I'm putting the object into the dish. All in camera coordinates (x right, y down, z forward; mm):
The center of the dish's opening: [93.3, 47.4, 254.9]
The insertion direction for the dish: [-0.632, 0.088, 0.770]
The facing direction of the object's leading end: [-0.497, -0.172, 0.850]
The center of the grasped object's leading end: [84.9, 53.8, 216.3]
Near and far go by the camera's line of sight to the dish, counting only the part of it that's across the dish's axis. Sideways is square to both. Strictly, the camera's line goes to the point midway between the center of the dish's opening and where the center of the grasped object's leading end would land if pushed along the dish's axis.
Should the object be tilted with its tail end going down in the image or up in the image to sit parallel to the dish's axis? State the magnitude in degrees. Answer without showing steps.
16.3° up
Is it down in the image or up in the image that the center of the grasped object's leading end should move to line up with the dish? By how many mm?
13.9 mm up
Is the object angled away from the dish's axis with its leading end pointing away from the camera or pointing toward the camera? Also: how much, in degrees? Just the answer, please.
6.4° away
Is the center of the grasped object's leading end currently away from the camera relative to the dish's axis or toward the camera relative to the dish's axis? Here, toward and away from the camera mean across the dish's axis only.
toward
